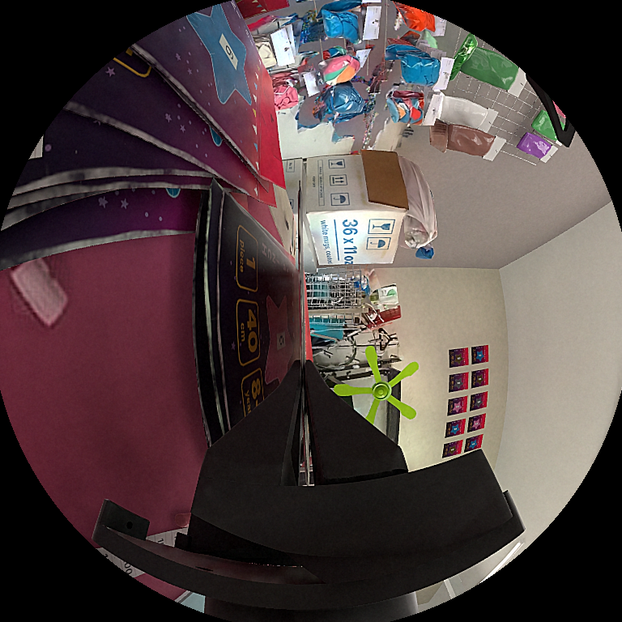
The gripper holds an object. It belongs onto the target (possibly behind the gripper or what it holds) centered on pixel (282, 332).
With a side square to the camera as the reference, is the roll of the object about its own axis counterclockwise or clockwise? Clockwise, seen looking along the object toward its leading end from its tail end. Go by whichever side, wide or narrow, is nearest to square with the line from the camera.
Counterclockwise
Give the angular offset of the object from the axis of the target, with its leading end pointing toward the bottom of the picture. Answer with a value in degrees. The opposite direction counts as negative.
0
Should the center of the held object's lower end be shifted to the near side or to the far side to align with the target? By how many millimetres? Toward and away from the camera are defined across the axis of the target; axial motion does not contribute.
Can't tell exactly from this view: somewhere between 4 mm to the far side and 21 mm to the far side. A closer look or another angle would help.
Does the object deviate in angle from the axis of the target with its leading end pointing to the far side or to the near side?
Near side
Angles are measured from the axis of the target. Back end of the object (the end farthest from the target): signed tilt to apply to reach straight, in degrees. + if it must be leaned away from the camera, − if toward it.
-8°
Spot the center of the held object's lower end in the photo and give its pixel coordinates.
[302, 332]
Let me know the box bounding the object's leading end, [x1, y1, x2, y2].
[297, 180, 305, 488]
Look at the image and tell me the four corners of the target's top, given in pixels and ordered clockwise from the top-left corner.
[229, 189], [299, 270], [303, 383], [246, 485]
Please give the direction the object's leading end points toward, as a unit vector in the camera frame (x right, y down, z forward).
[-1.00, 0.02, -0.03]
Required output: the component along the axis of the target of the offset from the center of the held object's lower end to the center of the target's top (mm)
22 mm
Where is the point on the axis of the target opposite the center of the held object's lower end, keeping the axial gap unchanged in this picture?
[303, 332]
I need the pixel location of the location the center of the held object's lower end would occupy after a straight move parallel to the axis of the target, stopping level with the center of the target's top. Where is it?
[279, 332]
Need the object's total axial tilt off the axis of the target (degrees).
8°
